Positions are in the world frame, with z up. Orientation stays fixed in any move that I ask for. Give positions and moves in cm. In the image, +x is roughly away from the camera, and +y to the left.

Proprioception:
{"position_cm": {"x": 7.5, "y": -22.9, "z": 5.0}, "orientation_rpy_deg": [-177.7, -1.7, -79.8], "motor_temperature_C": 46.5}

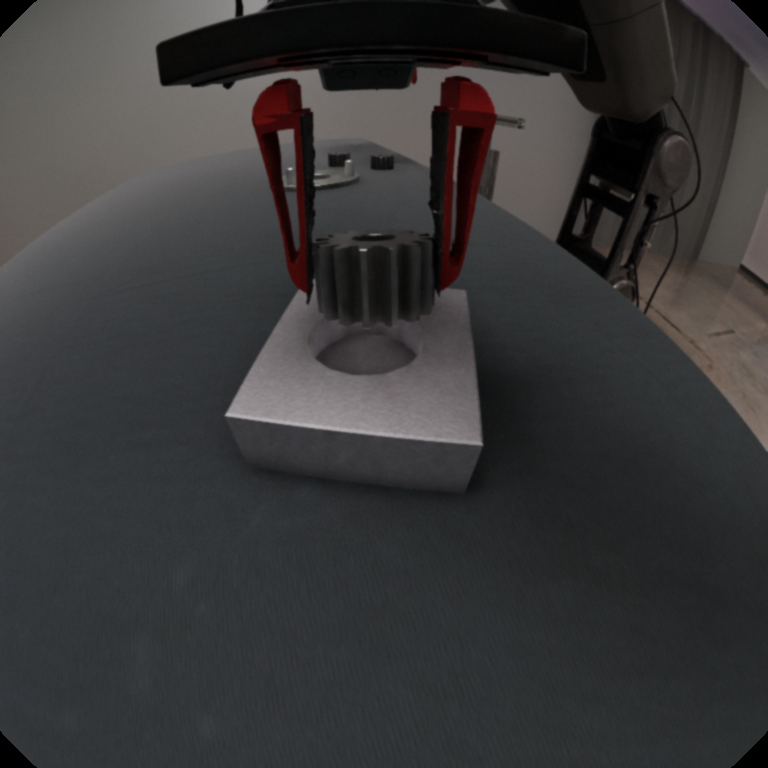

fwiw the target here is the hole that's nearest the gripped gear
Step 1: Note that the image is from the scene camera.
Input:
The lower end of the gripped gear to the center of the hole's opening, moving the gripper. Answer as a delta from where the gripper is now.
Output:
{"x": -0.2, "y": 0.4, "z": -1.3}

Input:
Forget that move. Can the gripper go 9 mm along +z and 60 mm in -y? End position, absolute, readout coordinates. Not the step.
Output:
{"x": 7.5, "y": -28.9, "z": 5.9}
